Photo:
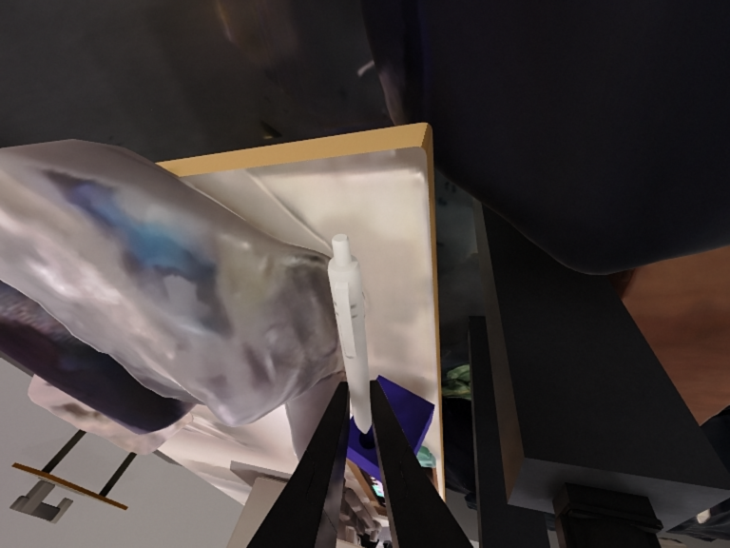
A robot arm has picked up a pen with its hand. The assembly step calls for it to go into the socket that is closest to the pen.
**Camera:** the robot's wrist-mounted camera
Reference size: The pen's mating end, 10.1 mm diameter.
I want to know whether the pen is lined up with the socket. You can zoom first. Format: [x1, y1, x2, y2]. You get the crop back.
[310, 380, 410, 480]
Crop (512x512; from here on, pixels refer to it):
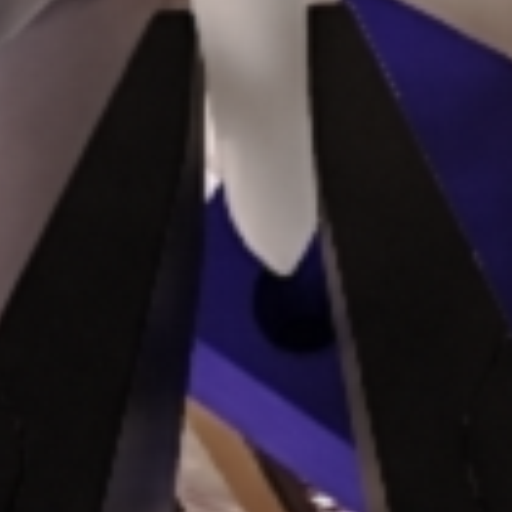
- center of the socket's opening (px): (301, 300)
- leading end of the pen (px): (285, 273)
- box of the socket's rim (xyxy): [252, 248, 350, 353]
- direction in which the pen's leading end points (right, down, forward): [0.05, 0.75, 0.66]
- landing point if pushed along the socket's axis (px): (289, 301)
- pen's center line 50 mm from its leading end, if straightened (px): (255, 60)
